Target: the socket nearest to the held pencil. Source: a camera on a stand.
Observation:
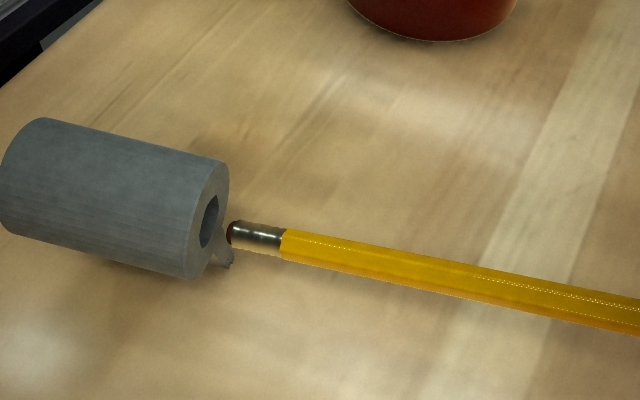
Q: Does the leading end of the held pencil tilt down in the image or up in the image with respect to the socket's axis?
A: Down
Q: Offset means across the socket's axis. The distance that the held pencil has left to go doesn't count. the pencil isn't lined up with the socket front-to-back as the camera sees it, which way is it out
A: back, away from the camera
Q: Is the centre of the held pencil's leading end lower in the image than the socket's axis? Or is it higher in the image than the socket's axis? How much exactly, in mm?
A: Lower, 1.3 mm
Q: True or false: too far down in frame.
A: True
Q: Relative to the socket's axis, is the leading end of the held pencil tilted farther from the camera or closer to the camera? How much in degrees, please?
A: Farther, 13 degrees
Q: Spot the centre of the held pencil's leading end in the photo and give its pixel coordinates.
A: x=230, y=232
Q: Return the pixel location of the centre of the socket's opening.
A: x=209, y=221
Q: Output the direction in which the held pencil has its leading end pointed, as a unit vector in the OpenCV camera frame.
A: [-0.94, -0.17, 0.29]
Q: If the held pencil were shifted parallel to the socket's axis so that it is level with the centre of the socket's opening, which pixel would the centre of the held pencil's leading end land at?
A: x=215, y=228
